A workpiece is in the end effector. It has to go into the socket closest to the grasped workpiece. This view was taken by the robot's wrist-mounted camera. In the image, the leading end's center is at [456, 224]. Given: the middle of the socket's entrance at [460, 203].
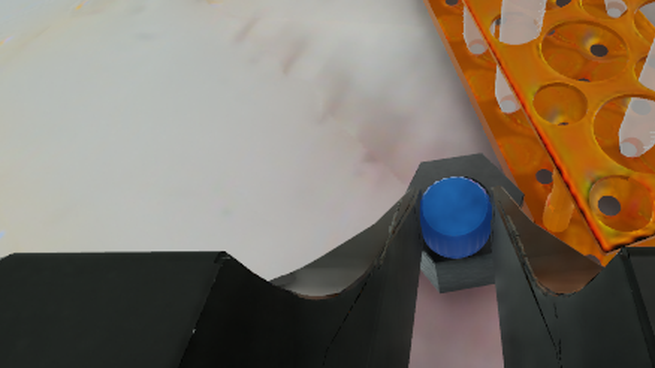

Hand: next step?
Move the workpiece 1.7 mm right and 14.8 mm away from the camera. Then guide it straight in.

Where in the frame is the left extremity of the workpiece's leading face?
[421, 227]

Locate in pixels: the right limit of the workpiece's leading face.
[491, 222]

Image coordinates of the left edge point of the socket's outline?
[428, 206]

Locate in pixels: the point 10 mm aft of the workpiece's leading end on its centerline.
[455, 209]

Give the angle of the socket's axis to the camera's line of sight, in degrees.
28 degrees

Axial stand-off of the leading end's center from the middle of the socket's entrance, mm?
14.6 mm

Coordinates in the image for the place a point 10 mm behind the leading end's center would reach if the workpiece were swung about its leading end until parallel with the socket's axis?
[455, 209]

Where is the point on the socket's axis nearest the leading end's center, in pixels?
[458, 182]

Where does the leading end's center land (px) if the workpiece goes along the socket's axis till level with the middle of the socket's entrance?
[457, 244]
